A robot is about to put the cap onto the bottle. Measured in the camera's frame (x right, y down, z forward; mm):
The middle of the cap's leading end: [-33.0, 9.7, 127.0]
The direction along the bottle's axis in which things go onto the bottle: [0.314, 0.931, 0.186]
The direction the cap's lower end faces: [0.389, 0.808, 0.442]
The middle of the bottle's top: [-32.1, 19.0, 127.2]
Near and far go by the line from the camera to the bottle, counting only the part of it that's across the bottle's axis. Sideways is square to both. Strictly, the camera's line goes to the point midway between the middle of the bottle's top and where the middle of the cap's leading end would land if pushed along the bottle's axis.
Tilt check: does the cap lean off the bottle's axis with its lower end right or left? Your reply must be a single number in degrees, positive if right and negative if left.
10
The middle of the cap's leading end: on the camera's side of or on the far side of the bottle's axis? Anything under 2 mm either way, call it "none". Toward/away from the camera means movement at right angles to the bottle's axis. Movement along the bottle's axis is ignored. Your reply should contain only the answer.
none
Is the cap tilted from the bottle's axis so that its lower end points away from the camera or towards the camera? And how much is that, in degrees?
away, 13°
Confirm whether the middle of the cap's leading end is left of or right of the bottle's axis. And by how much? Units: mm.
right, 2.4 mm
